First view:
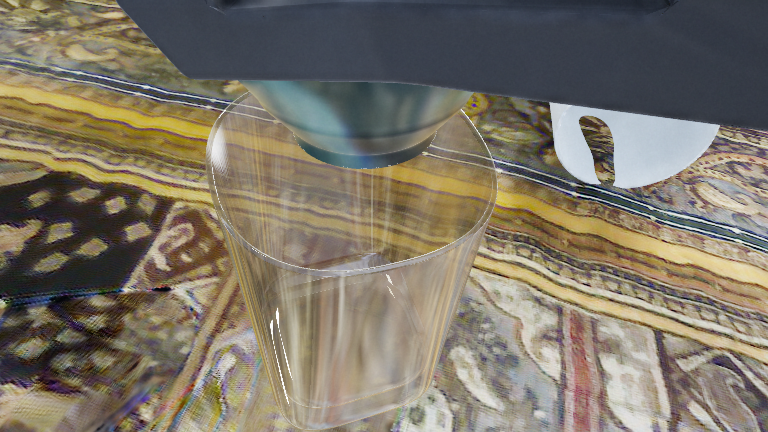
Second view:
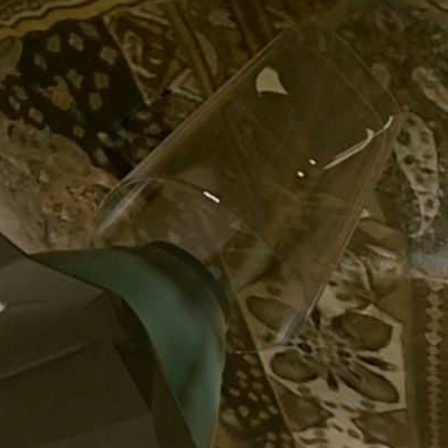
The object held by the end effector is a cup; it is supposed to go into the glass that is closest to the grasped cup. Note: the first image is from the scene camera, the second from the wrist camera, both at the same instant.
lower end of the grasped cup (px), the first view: x=365, y=125
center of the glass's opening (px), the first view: x=352, y=154
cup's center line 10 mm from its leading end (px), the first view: x=364, y=86
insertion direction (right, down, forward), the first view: [-0.07, 0.64, 0.77]
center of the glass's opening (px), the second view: x=193, y=274
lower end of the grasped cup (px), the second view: x=183, y=289
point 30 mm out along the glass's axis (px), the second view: x=135, y=352
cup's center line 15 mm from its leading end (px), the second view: x=148, y=323
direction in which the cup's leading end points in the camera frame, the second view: [0.68, -0.60, 0.42]
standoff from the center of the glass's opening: 0.78 cm
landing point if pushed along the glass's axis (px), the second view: x=197, y=270
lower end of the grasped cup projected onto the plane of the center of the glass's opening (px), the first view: x=363, y=150

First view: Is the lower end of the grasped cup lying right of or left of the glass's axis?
right

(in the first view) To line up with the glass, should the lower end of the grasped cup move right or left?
left

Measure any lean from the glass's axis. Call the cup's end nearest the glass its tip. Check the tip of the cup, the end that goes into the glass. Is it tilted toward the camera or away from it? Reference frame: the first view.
Toward the camera

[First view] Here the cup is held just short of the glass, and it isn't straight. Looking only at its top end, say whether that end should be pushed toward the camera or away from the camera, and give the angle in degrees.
Toward the camera, 7.2°

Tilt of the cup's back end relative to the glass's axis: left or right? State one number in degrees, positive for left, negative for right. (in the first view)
3.7

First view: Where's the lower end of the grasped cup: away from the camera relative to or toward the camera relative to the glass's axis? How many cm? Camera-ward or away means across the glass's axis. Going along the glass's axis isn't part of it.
away, 0.15 cm
